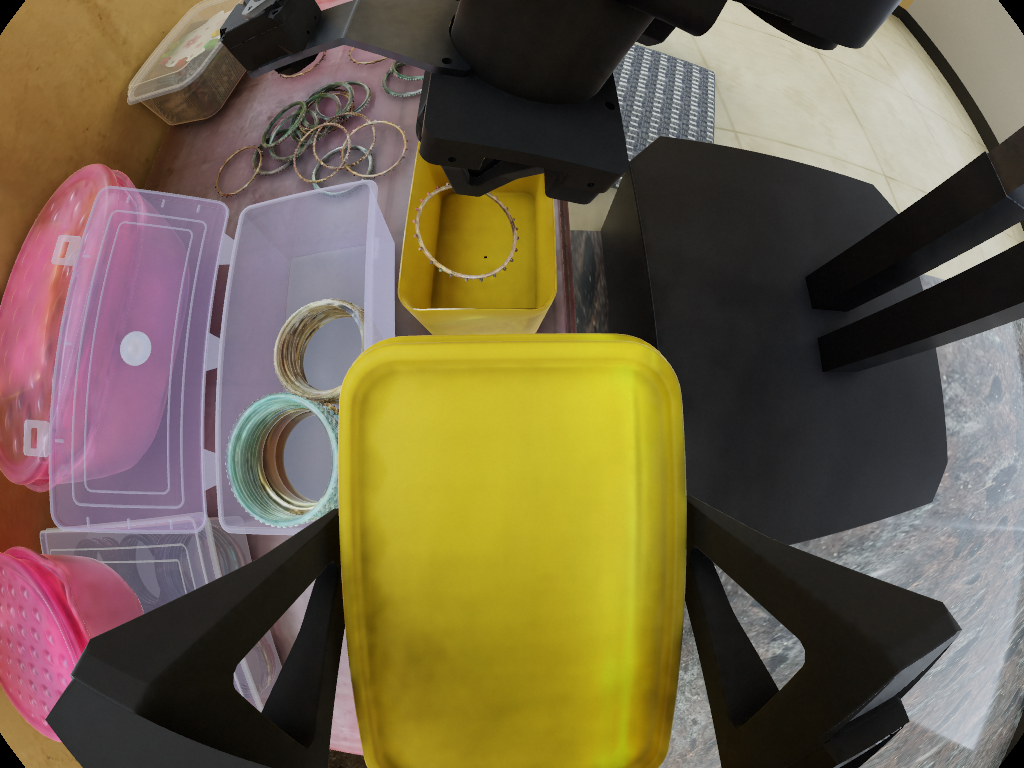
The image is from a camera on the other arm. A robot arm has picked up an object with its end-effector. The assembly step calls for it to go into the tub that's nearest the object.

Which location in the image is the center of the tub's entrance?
(480, 206)
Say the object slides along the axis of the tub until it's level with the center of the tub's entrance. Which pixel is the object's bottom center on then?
(468, 240)
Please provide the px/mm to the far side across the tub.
1.4
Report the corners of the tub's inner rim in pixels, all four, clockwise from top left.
(421, 130), (548, 130), (554, 310), (398, 309)
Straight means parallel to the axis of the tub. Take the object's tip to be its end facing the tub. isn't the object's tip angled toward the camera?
no
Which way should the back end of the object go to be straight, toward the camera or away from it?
Away from the camera, by 7°.
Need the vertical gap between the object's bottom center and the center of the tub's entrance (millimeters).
11 mm
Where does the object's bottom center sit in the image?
(467, 230)
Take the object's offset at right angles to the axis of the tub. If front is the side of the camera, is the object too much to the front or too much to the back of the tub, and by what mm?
Too much to the front, 21 mm.
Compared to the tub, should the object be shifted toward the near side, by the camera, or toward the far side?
Toward the far side, 21 mm.
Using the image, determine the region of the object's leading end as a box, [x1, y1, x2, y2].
[412, 183, 517, 282]
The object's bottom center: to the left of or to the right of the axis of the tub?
left
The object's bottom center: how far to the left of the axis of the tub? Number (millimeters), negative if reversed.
9
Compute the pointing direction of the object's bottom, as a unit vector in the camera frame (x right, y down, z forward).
[-0.41, 0.11, 0.90]
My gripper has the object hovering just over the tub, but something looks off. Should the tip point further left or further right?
Further right.
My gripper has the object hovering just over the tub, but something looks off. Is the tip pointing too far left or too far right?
Too far left.
